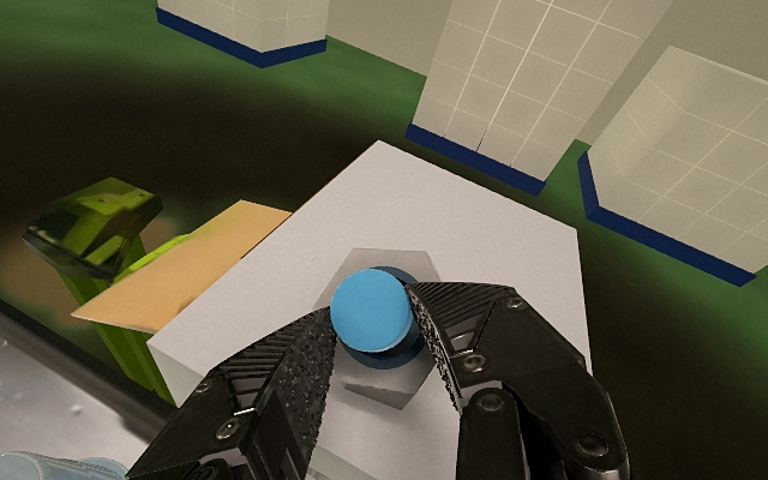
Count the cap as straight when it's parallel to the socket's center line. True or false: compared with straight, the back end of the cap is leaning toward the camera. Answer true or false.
true
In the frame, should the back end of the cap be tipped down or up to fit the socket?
down
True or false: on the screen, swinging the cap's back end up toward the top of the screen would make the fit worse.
True
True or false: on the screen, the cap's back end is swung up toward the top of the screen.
True
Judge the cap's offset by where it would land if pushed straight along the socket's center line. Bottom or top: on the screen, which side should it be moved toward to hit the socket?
bottom
